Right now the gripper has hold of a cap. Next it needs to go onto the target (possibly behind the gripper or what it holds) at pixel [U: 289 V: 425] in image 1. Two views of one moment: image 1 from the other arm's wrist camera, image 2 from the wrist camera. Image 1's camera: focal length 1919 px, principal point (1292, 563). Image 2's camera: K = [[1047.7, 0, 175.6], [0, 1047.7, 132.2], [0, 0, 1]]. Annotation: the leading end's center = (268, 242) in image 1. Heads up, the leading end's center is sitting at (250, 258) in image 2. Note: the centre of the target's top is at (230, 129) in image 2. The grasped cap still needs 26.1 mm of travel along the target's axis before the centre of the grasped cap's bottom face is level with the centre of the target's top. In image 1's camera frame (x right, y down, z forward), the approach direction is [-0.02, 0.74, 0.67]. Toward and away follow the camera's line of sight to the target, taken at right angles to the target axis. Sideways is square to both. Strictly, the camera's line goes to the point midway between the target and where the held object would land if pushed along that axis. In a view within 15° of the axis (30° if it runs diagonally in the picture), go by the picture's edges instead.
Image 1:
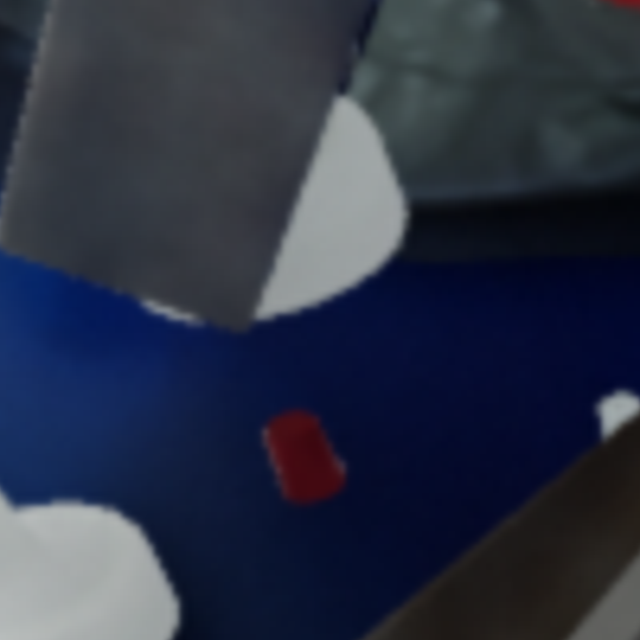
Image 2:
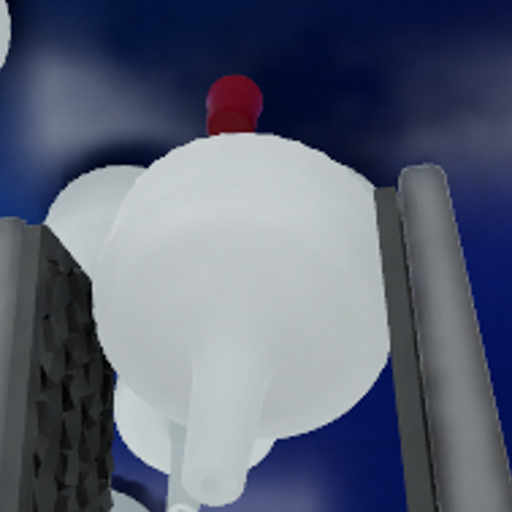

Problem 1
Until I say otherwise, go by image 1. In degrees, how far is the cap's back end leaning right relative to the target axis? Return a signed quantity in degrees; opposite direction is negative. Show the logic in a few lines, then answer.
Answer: Leading end at (268, 242)
10 mm back along its center line: (237, 174)
If it were straight, that would be at (241, 172)
The difference has a component of 3.6 px left
At about 9.07 px/mm, that's 3.6 / 9.07 = 0.4 mm
Its back end leans asin(0.4 / 10) = 2° that way, so its leading end points right
Answer: -2
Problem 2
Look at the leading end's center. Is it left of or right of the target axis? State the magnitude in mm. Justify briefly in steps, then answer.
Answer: Leading end at (268, 242), target at (289, 425)
Gap along the axis ≈ 26.1 mm
Pushed straight on, it lands at (334, 408)
Its miss has a component of 48.1 px right
Scale that way ≈ 8.24 px/mm
Offset = 48.1 / 8.24 = 5.8 mm
Answer: 5.8 mm right
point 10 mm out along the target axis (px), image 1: (264, 364)
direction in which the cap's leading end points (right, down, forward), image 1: [0.00, 0.71, 0.70]
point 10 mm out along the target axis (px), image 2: (225, 163)
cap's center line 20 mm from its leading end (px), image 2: (232, 362)
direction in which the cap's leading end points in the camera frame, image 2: [0.15, -0.41, 0.90]
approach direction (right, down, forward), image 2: [0.11, -0.44, 0.89]
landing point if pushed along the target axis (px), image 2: (259, 157)
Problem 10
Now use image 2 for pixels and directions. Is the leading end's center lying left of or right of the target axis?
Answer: right
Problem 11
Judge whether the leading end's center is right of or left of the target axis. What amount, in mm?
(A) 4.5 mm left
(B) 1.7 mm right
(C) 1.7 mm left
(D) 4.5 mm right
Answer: D
